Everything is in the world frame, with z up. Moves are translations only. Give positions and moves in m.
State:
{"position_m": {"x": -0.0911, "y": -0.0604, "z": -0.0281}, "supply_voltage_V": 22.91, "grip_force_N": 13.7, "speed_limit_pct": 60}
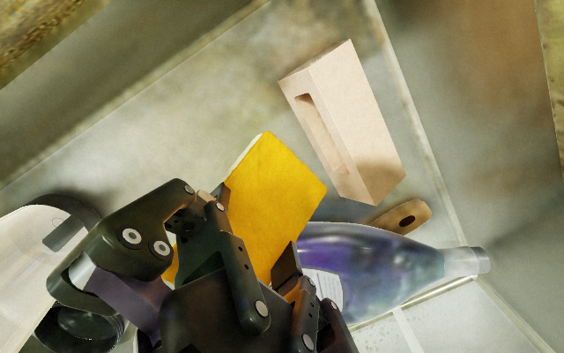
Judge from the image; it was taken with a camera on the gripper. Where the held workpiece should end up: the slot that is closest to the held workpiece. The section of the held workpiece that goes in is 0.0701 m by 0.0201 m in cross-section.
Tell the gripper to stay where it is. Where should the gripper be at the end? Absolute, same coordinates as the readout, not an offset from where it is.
{"x": -0.0911, "y": -0.0604, "z": -0.0281}
